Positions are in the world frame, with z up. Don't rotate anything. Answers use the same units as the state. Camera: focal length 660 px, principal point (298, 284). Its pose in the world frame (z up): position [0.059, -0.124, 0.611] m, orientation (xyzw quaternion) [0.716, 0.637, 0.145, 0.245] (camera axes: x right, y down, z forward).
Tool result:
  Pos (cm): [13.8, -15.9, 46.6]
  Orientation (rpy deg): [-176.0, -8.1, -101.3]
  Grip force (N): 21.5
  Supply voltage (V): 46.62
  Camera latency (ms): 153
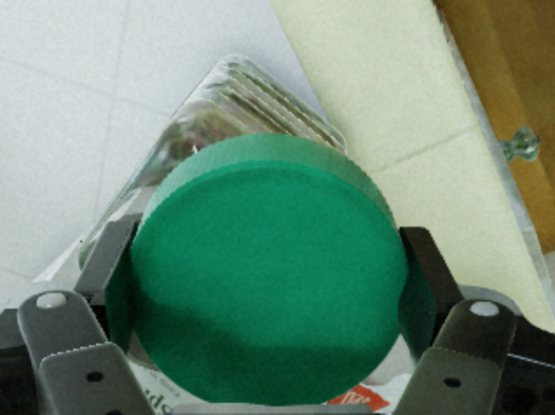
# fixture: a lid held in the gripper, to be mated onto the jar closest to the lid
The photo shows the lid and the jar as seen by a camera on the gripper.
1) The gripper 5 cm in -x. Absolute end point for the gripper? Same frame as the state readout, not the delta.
[8.8, -15.9, 46.6]

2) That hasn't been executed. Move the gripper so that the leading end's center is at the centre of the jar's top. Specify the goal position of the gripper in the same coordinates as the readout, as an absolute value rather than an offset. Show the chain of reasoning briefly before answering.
Now at [13.8, -15.9, 46.6]
Move by [1.7, -3.1, -1.0]
x: 13.8 + 1.7 = 15.5
y: -15.9 - 3.1 = -19.0
z: 46.6 - 1.0 = 45.6
So: [15.5, -19.0, 45.6]

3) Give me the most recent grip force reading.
21.5 N
